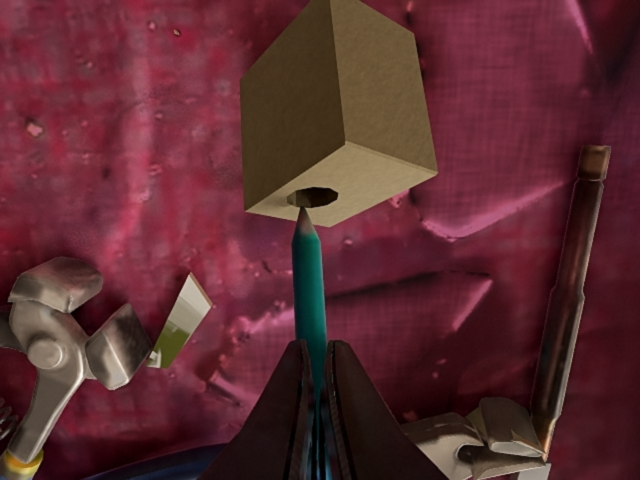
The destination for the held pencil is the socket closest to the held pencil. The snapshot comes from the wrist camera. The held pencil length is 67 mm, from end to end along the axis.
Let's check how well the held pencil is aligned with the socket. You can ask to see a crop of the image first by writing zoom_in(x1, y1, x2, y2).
zoom_in(220, 150, 390, 320)
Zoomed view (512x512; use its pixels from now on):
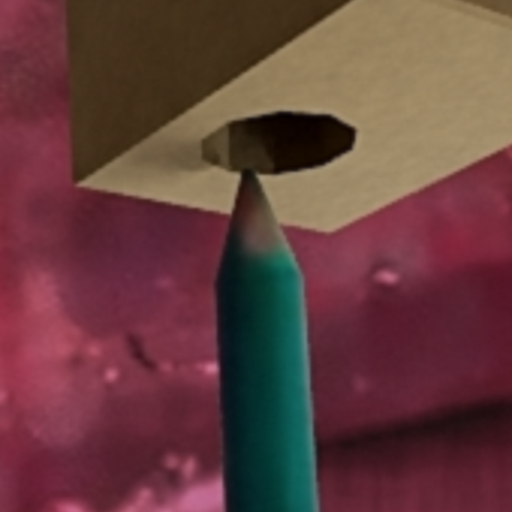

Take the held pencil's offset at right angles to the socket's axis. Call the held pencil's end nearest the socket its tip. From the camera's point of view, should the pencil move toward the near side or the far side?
Toward the near side.

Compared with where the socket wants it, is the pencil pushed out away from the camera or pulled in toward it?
Pushed out

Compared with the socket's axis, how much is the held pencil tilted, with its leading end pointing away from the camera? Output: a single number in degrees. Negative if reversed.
0

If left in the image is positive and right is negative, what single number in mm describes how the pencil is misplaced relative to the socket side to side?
+2.4 mm

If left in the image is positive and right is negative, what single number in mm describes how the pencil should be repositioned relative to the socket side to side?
-2.4 mm

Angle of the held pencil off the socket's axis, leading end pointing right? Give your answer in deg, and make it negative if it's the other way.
+1
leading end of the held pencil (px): [248, 170]
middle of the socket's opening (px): [278, 144]
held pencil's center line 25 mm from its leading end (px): [265, 487]
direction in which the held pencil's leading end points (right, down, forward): [-0.06, -0.95, 0.31]
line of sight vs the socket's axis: 67 deg
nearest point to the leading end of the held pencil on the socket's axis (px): [279, 154]
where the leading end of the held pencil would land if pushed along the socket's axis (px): [248, 161]
